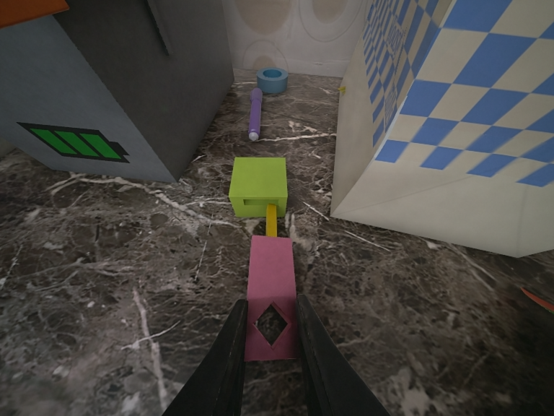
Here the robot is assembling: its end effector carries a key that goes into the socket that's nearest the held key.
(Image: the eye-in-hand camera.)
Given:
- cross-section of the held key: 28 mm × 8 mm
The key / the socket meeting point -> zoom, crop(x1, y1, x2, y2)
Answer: crop(200, 140, 390, 330)
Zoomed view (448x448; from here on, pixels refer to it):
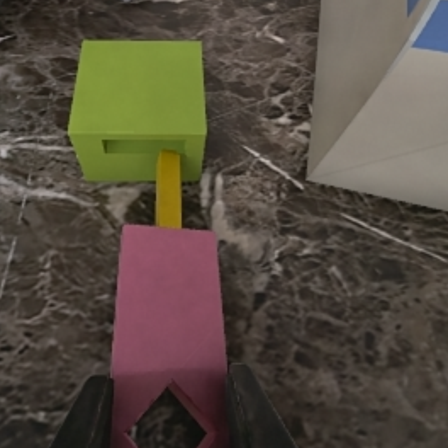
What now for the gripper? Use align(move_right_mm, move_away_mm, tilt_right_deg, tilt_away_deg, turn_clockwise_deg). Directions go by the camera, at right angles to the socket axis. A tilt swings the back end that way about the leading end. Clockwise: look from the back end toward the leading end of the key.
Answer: align(-8.1, -2.3, 0, 6, -11)
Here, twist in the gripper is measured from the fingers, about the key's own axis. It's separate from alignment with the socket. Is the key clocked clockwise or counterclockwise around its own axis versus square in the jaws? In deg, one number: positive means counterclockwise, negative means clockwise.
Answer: -12
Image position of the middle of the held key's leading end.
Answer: (168, 153)
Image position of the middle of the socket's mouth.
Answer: (144, 147)
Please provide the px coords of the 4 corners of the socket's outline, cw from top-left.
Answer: (101, 139), (186, 139), (185, 153), (105, 153)
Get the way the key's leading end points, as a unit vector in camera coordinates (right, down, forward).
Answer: [-0.02, -0.80, 0.61]
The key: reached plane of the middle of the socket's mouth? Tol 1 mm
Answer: Yes
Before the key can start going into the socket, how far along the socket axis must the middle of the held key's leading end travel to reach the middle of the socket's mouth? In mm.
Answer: 1 mm
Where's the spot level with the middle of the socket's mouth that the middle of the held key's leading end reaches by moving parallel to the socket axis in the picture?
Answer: (168, 151)
